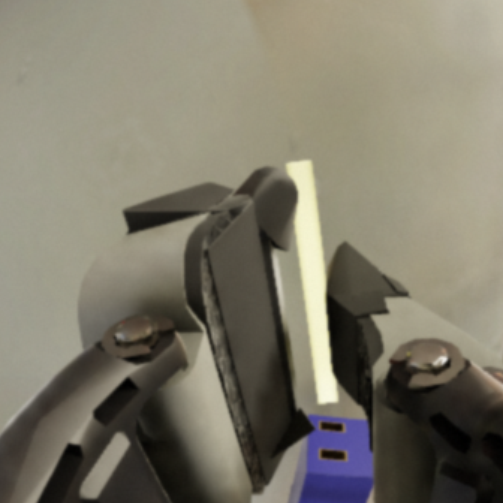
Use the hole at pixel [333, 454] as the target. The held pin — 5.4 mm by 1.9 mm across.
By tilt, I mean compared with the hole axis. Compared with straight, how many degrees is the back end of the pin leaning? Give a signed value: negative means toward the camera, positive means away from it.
-8.3°
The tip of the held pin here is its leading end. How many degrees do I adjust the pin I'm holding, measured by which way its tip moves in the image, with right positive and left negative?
-13.5°
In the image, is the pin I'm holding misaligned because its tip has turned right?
Yes
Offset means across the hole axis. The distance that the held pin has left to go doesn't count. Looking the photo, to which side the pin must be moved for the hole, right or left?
Right
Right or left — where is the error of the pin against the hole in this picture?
Left
